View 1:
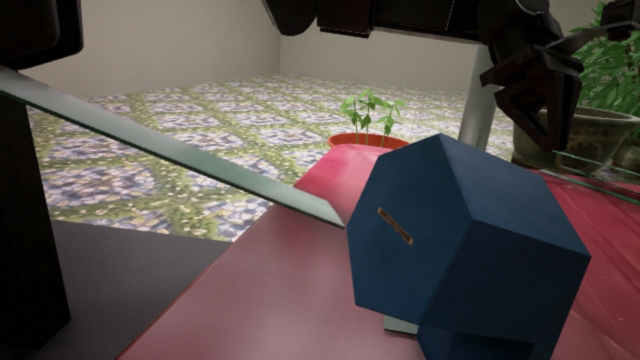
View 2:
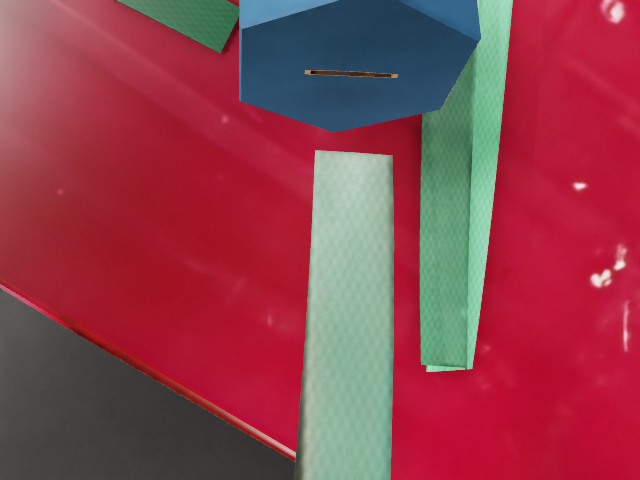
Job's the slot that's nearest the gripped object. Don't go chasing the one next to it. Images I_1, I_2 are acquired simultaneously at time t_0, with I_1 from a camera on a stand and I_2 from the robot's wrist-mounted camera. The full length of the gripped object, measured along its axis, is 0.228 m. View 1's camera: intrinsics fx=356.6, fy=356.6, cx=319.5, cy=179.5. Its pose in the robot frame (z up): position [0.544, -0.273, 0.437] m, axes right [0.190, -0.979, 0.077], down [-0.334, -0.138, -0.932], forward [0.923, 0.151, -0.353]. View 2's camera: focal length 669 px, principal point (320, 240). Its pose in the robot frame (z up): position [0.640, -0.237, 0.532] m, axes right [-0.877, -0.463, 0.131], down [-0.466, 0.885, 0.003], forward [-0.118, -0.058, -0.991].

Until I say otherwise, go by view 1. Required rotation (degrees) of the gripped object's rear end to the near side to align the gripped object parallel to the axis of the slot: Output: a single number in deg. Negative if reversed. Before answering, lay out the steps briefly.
If it were straight, the gripped object would be seen about 64° from end-on
It's seen about 68° from end-on
Its rear end leans 68 - 64 = 4° to the far side, so its leading end points to the near side
=> 4
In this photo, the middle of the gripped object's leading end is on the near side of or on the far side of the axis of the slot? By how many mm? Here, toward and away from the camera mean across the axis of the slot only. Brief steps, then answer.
View 1: leading end at (337, 215), slot at (393, 224)
View 2: leading end at (354, 151), slot at (351, 73)
Let g be the gap along the axis, d the offset away from view 1's camera, and s the offset downward in view 1
s ≈ 1.7 mm
In view 1 it looks 14.2 mm out along the axis: 0.82 g + 0.58 d - 0.01 s = 14.2
In view 2 it looks -0.1 mm across the axis (right is positive): -0.99 d + 0.15 s = -0.1
Solving: g = 17.1 mm, d = 0.4 mm
=> 0.4 mm to the far side
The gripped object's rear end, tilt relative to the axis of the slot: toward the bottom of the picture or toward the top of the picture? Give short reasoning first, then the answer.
Leading end at (337, 215)
50 mm back along its center line: (136, 131)
If it were straight, that would be at (123, 156)
The difference has a component of 28.8 px toward the top of the picture
At about 4.8 px/mm, that's 28.8 / 4.8 = 6.0 mm
Its rear end leans asin(6.0 / 50) = 7° that way, so its leading end points toward the bottom of the picture
=> up
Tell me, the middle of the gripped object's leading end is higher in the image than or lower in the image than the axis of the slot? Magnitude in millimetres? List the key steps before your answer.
Leading end at (337, 215), slot at (393, 224)
Gap along the axis ≈ 17.1 mm
Pushed straight in, it lands at (391, 229)
Its miss has a component of 6.2 px toward the bottom of the picture
Scale that way ≈ 3.67 px/mm
Offset = 6.2 / 3.67 = 1.7 mm
=> 1.7 mm lower
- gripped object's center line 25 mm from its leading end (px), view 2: (346, 264)
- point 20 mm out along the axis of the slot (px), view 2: (355, 160)
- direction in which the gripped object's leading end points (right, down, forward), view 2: [0.08, -0.91, 0.41]
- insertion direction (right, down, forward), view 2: [-0.02, -0.95, 0.32]
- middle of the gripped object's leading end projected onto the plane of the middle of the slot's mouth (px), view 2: (351, 78)
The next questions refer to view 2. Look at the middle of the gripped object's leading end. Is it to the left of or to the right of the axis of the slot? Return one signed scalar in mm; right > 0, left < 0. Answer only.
-0.1
